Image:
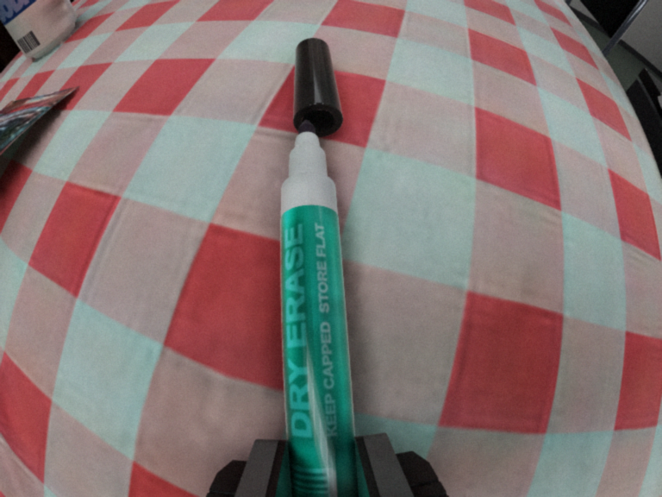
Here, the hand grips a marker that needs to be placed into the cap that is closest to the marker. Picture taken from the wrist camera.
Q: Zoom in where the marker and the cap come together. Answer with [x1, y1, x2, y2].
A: [260, 100, 370, 210]
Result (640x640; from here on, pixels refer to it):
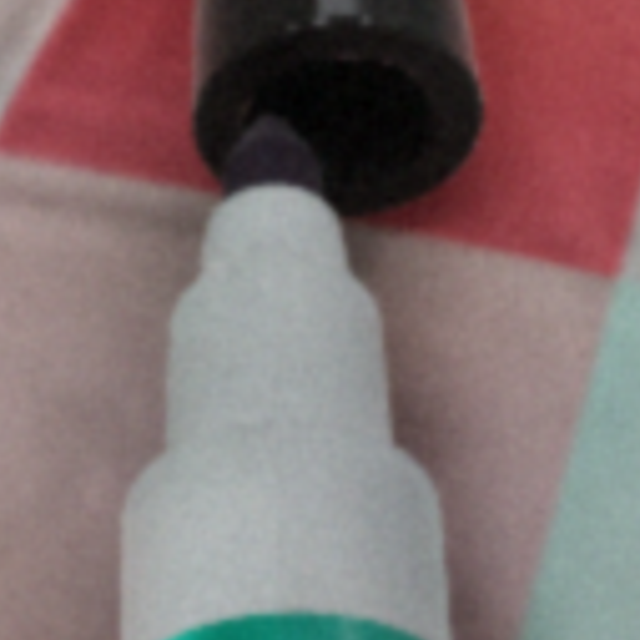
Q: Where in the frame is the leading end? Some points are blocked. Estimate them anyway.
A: [270, 121]
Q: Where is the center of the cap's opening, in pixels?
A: [338, 128]
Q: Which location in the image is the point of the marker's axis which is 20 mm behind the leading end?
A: [277, 404]
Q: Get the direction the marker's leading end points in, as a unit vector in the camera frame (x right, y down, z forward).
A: [-0.06, -0.92, 0.38]
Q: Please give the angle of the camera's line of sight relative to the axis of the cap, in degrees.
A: 46 degrees
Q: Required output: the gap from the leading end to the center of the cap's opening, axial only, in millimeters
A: 1 mm
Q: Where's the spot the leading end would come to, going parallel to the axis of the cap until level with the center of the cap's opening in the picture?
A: [269, 109]
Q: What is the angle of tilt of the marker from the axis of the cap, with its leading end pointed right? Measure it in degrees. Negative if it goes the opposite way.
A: +1
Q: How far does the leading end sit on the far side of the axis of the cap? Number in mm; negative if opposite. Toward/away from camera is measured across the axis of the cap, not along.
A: -2
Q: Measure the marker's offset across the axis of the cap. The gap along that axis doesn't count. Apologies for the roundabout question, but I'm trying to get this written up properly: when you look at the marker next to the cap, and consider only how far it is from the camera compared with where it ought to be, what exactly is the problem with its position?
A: It's too close to the camera
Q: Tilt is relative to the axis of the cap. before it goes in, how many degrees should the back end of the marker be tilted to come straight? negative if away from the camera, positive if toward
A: -3°
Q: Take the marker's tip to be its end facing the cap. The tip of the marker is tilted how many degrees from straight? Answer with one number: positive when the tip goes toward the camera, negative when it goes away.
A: -3°
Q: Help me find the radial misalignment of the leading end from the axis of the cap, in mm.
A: 4 mm
